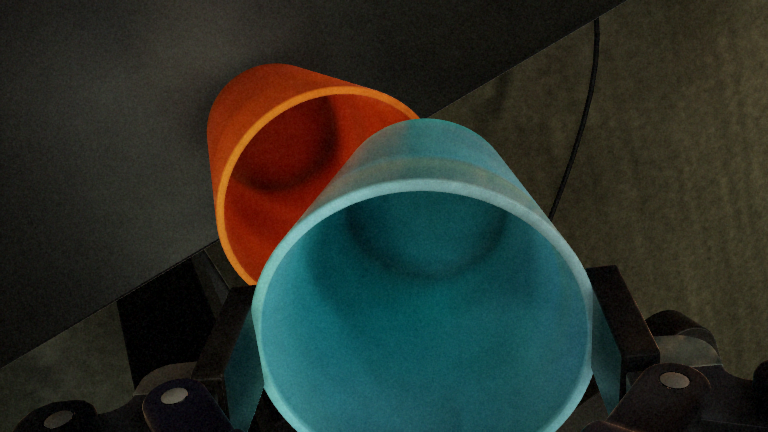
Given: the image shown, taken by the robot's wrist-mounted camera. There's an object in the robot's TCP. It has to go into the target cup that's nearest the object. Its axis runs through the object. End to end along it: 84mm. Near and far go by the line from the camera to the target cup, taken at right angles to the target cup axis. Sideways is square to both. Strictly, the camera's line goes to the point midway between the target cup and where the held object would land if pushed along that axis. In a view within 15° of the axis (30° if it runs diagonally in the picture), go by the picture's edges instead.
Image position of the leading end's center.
[425, 200]
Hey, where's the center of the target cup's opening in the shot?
[336, 204]
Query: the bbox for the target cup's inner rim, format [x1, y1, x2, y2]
[224, 95, 438, 303]
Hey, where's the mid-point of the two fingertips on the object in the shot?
[422, 294]
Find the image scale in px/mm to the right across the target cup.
3.0
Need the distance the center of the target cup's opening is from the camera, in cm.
26.6 cm
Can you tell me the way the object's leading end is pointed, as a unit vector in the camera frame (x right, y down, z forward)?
[0.05, -0.40, 0.92]
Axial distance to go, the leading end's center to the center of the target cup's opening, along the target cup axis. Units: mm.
16.2 mm
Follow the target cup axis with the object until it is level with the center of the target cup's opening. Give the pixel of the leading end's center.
[405, 183]
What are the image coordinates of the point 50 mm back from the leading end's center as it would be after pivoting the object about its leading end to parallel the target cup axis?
[501, 269]
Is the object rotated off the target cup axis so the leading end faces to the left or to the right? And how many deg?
right, 18°
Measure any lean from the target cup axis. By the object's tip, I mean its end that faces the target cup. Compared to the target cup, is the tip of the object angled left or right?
Right.
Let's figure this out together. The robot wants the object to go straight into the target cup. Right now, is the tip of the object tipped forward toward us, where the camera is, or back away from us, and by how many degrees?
Back away from us, 17 degrees.
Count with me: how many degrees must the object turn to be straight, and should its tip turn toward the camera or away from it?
17 degrees, toward the camera.
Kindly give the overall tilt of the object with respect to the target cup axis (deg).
24°
